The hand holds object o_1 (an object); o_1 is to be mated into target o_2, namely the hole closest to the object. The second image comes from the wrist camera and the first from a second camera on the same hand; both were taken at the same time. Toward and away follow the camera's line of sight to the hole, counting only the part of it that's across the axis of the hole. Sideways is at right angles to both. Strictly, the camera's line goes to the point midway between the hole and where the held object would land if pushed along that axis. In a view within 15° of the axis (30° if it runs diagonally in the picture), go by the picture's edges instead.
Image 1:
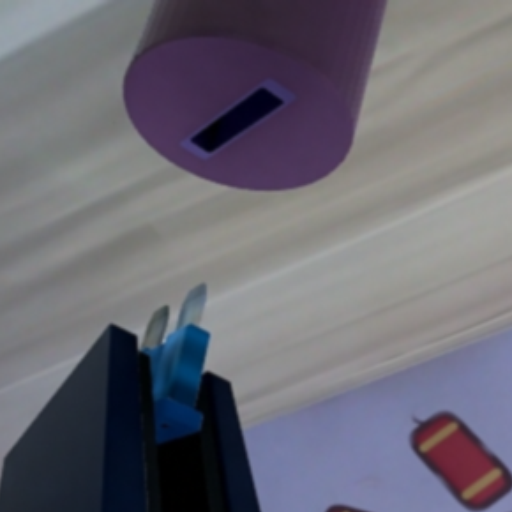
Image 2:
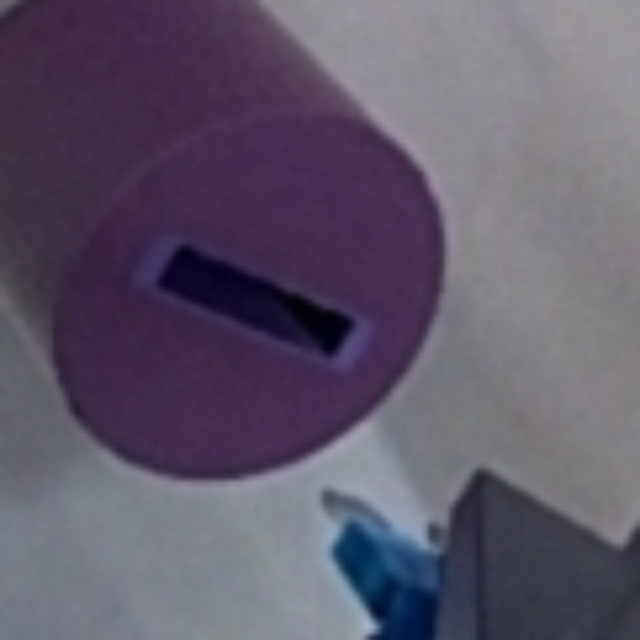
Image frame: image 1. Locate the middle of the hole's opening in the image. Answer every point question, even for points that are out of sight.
x=234, y=122
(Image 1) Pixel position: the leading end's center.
x=178, y=299
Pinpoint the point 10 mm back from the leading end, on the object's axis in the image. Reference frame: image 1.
x=159, y=369
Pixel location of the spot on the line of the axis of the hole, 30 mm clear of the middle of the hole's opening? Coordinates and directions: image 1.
x=176, y=306
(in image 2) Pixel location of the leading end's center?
x=395, y=515
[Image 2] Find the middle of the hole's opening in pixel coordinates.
x=257, y=304
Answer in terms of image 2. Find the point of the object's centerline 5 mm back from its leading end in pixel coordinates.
x=425, y=552
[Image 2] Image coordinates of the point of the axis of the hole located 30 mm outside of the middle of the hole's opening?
x=427, y=511
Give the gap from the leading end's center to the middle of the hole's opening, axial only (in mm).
30.0
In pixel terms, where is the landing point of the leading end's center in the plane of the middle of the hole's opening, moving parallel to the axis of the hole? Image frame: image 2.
x=228, y=306
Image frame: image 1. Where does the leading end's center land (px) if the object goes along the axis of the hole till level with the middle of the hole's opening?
x=237, y=112
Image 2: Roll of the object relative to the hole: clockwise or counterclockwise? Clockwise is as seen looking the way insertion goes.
counterclockwise
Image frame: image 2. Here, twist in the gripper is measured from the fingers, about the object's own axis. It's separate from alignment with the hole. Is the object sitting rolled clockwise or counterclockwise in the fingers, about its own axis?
counterclockwise
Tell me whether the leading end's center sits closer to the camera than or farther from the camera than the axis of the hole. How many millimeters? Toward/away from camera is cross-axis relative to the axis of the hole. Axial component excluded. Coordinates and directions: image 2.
1.6 mm closer
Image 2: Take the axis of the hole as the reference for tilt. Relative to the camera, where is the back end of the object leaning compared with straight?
Toward the camera
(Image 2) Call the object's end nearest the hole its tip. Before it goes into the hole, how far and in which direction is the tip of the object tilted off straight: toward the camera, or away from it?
2.9° away from the camera
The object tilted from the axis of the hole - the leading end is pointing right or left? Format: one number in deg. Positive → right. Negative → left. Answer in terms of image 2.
0.5
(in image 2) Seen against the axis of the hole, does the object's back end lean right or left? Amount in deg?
0.5° left
